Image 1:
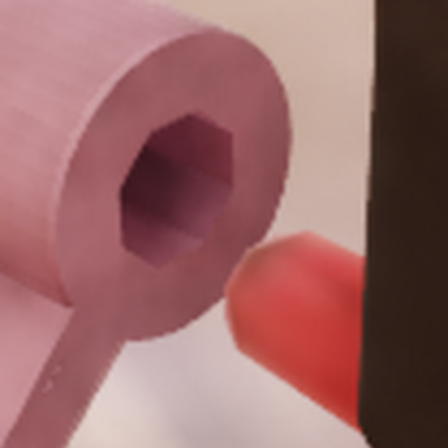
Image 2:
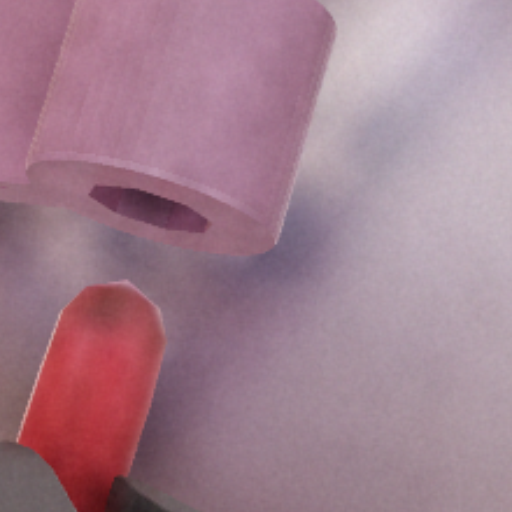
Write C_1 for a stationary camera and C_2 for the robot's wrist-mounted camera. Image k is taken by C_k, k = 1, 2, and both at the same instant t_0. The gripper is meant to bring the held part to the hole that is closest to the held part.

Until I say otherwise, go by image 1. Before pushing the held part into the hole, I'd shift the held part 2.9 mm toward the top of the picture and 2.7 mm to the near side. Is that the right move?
Not yet. Tilt the held part's rear end 5° toward the top of the picture and 6° to the near side, pivoting on its leading end. Then make that move, and push it straight in.
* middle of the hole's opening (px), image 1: (177, 189)
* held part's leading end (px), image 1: (240, 269)
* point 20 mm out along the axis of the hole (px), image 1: (403, 296)
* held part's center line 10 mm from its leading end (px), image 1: (352, 338)
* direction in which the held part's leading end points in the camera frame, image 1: [-0.72, -0.51, 0.48]
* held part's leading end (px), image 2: (126, 279)
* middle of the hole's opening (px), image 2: (150, 209)
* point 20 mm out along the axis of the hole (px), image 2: (82, 438)
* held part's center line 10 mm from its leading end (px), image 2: (93, 392)
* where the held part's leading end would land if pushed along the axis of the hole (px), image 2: (144, 219)
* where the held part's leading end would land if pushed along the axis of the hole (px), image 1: (182, 240)
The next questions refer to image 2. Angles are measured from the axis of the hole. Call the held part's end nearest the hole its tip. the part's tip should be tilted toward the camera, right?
no
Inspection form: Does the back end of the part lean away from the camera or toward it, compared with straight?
The back end leans 7° away from the camera.
